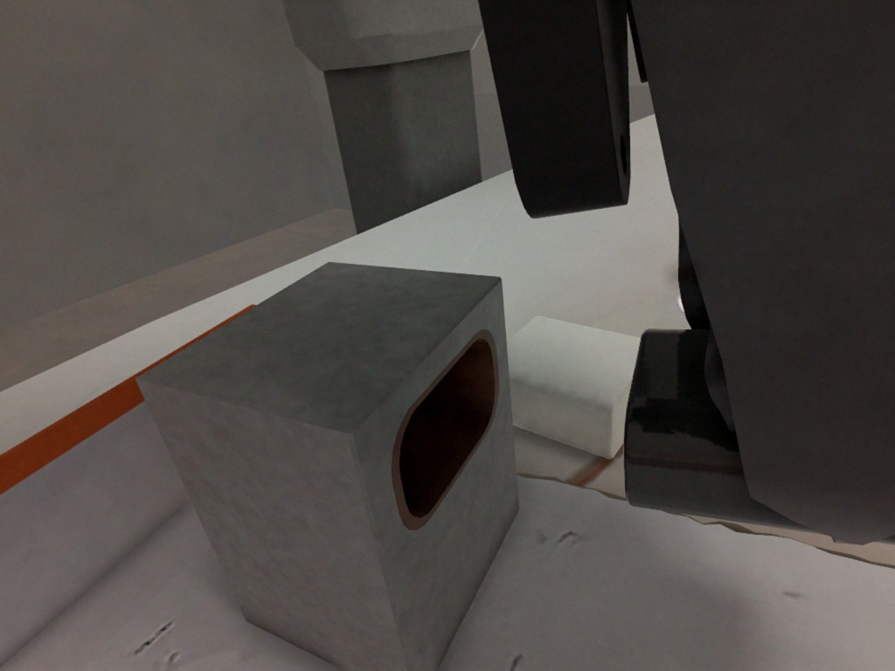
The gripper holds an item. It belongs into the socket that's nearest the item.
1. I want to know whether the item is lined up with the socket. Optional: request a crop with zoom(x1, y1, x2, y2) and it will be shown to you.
zoom(340, 160, 770, 590)
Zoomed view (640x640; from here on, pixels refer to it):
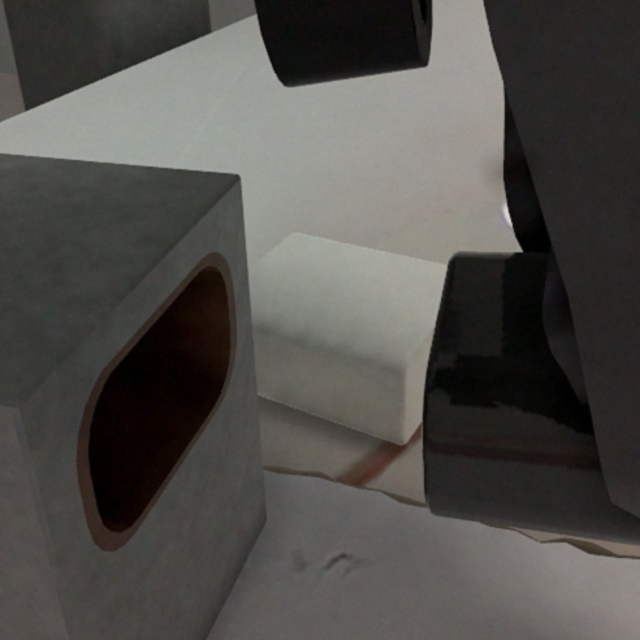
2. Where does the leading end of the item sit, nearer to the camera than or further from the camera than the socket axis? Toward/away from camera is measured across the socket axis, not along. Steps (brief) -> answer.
Leading end at (439, 372), socket at (170, 390)
Gap along the axis ≈ 32.4 mm
Pushed straight in, it lands at (195, 327)
Its miss has a component of 12.6 px further from the camera
Scale that way ≈ 3.05 px/mm
Offset = 12.6 / 3.05 = 4.1 mm
Final answer: Further
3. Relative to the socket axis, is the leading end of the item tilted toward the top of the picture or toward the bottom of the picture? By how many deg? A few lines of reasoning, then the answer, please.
Leading end at (439, 372)
10 mm back along its center line: (531, 379)
If it were straight, that would be at (530, 388)
The difference has a component of 9.3 px toward the top of the picture
At about 8.74 px/mm, that's 9.3 / 8.74 = 1.1 mm
Its back end leans asin(1.1 / 10) = 6° that way, so its leading end points toward the bottom of the picture
Final answer: 6° down
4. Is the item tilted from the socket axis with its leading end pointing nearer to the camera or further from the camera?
Nearer
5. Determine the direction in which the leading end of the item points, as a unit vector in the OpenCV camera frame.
[-0.91, -0.03, 0.41]
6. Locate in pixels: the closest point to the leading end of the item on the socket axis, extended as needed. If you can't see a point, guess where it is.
(422, 446)
